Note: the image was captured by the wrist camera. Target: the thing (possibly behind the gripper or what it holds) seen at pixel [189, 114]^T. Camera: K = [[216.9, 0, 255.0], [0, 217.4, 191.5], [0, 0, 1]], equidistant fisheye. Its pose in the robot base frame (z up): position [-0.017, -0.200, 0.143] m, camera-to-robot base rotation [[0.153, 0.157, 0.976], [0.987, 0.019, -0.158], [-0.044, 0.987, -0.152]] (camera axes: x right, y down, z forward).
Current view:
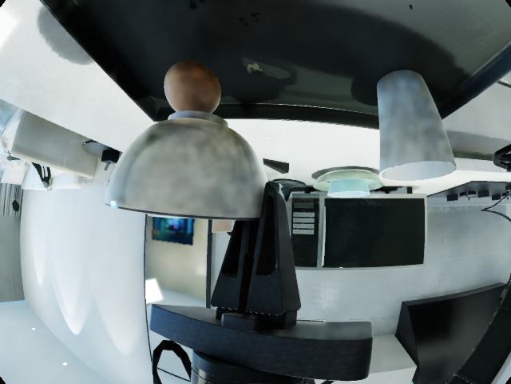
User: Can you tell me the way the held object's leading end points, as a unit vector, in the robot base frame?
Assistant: [-0.09, 0.05, -0.99]

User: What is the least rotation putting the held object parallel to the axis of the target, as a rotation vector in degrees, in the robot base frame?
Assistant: [-3, -5, 0]

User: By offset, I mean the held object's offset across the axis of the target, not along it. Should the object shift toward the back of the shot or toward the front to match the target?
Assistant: Toward the back

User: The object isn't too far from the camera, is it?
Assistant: No, it isn't.

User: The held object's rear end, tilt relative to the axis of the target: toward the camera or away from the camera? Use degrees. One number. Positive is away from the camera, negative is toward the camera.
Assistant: +6

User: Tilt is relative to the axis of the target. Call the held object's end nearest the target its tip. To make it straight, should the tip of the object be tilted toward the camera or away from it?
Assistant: The tip should be tilted 6° away from the camera.

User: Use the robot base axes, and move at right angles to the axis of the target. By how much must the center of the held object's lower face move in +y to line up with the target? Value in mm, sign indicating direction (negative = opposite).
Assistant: -9.6
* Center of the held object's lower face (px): (198, 122)
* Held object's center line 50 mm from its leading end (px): (189, 190)
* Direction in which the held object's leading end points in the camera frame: [0.08, -1.00, 0.05]
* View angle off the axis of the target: 62°
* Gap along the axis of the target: 10.0 mm
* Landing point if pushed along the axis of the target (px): (199, 111)
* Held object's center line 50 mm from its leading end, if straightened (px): (190, 190)
